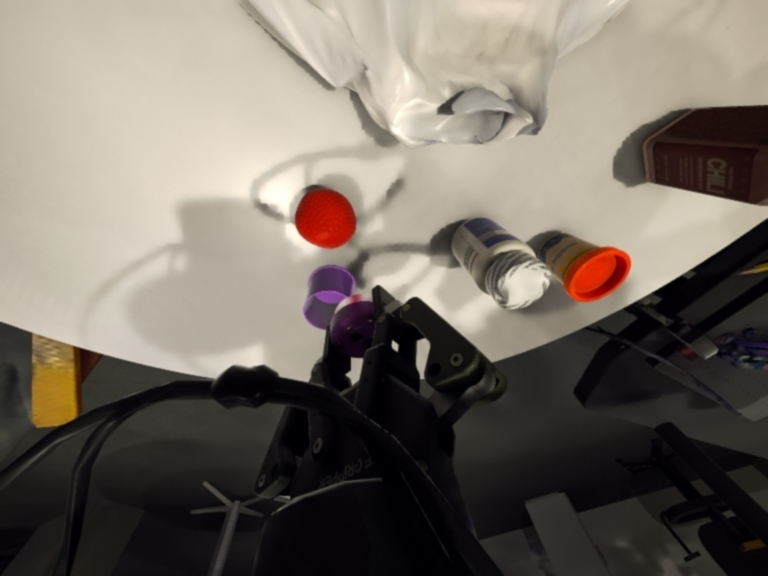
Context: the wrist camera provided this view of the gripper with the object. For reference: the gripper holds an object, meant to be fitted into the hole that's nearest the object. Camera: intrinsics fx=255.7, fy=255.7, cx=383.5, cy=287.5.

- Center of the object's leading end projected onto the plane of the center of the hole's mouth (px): [359, 298]
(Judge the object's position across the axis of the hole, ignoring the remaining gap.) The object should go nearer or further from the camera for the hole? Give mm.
Further, 14.9 mm.
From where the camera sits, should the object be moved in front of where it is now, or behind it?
behind
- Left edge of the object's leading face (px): [334, 314]
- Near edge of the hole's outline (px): [329, 291]
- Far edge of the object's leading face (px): [358, 332]
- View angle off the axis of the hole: 38.5 deg
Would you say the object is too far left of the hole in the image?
No
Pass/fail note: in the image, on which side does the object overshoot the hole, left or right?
Right
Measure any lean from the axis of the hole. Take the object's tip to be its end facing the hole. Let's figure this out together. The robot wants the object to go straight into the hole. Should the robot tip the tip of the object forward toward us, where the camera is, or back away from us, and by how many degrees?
Back away from us, 3.1 degrees.
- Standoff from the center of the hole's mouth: 21.1 mm
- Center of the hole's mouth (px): [329, 311]
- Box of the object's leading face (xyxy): [334, 293, 385, 332]
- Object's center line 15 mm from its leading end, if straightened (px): [361, 327]
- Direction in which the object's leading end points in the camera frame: [-0.16, -0.59, 0.79]
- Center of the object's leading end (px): [360, 314]
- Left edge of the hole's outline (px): [304, 310]
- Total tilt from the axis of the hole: 4.8 deg
